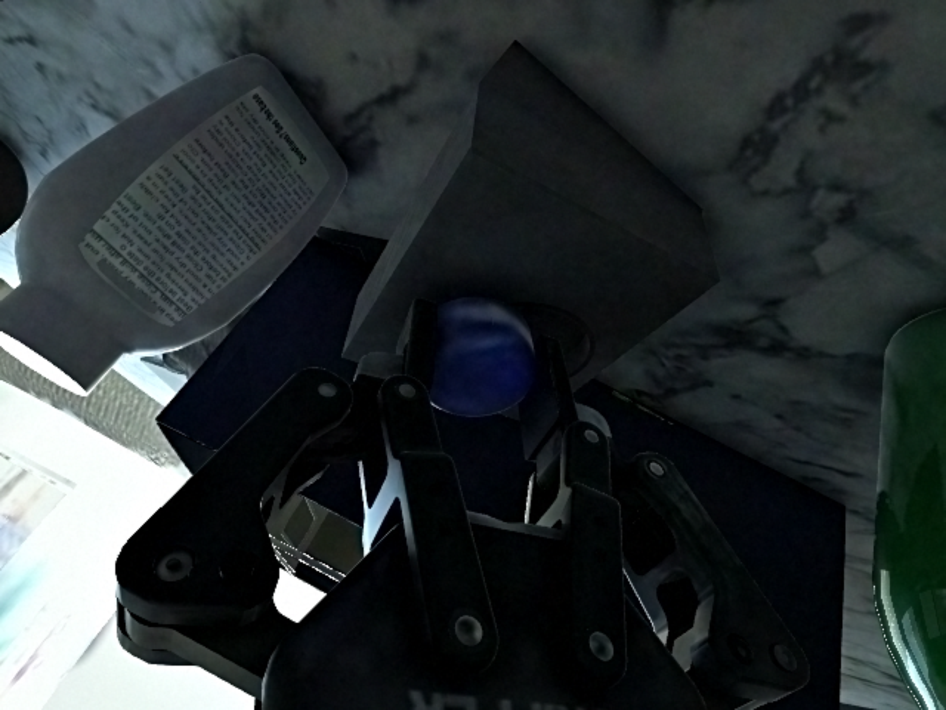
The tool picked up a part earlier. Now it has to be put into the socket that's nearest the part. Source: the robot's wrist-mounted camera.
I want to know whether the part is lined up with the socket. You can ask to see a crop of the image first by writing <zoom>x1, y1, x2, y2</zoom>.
<zoom>340, 120, 790, 570</zoom>
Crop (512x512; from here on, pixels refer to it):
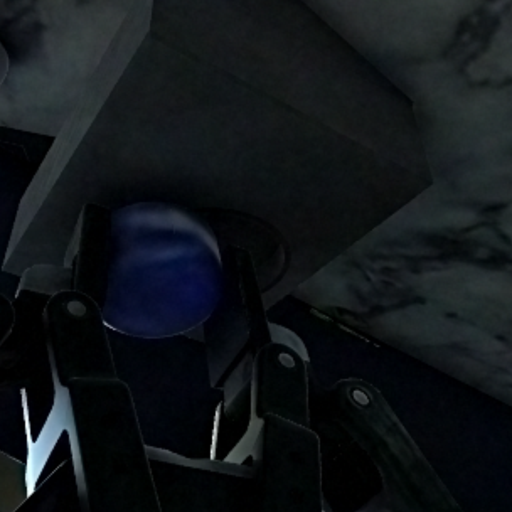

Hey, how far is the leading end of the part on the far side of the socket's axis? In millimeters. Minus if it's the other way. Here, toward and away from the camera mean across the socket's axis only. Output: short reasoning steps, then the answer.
Leading end at [151, 254], socket at [211, 260]
Gap along the axis ≈ 6.7 mm
Pushed straight in, it lands at [153, 237]
Its miss has a component of 20.5 px towards the camera
Scale that way ≈ 2.1 px/mm
Offset = 20.5 / 2.1 = 9.8 mm
Answer: -9.8

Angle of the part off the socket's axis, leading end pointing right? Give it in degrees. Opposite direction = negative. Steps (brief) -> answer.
Leading end at [151, 254]
10 mm back along its center line: [152, 277]
If it were straight, that would be at [149, 282]
The difference has a component of 3.2 px right
At about 3.56 px/mm, that's 3.2 / 3.56 = 0.9 mm
Its tail end leans asin(0.9 / 10) = 5° that way, so its leading end points left
Answer: -5

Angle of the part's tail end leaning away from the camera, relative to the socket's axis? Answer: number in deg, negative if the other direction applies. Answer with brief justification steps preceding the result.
If it were straight, the part would be seen about 51° from end-on
It's seen about 41° from end-on
Its tail end leans 51 - 41 = 10° towards the camera, so its leading end points away from the camera
Answer: -10
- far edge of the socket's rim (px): [206, 301]
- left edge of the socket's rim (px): [139, 257]
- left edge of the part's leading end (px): [84, 255]
